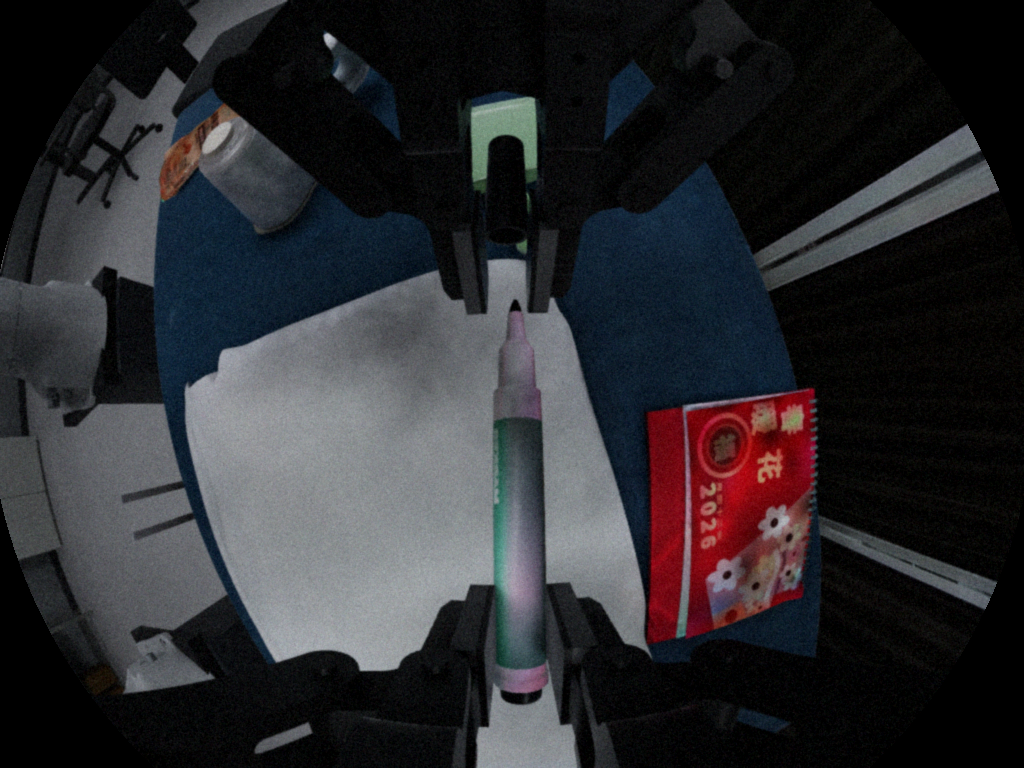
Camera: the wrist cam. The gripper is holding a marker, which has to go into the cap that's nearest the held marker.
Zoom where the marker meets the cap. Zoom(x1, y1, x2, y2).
zoom(410, 210, 590, 390)
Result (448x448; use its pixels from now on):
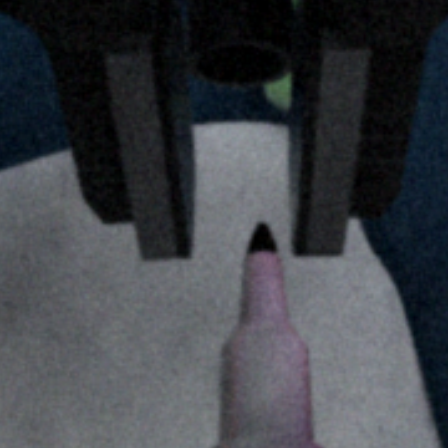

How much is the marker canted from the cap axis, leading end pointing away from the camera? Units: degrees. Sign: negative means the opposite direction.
18

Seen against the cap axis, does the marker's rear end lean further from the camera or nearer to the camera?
nearer

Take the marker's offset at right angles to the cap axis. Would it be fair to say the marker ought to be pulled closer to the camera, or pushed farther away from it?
pulled

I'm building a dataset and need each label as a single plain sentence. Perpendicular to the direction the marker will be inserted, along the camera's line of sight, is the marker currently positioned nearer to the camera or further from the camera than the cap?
It is positioned further from the camera.

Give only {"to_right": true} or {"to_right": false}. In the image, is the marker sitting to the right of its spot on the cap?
{"to_right": true}

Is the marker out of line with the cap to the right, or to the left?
right

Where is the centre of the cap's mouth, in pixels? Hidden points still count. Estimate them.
(240, 64)

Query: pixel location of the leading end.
(261, 225)

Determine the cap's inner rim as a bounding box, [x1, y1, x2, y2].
[196, 44, 284, 83]

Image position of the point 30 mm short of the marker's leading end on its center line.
(265, 424)

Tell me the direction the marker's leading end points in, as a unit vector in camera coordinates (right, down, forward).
[-0.01, -0.93, 0.35]

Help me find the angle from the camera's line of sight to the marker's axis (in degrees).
56°

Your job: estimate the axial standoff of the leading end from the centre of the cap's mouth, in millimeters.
22.4 mm

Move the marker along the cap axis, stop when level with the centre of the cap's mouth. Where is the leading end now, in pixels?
(259, 81)

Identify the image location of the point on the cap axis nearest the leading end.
(241, 213)
